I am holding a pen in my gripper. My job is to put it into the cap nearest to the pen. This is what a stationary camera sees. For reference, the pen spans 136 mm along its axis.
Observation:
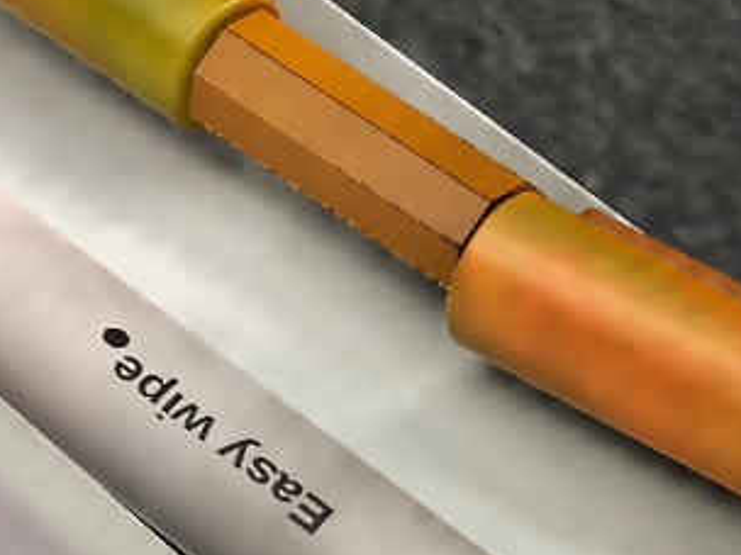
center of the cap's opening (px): [496, 268]
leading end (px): [499, 243]
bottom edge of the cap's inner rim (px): [460, 337]
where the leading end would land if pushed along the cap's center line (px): [518, 253]

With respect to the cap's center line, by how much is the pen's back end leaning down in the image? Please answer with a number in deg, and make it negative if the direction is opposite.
-5

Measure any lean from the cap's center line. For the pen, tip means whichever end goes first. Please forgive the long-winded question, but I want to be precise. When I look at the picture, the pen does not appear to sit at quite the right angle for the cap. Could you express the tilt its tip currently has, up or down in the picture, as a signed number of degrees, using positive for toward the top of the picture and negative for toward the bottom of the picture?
-5°

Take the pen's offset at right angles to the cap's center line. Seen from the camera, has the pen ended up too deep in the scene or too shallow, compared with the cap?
Too deep

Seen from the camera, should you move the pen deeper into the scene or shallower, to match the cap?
Shallower
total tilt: 5°
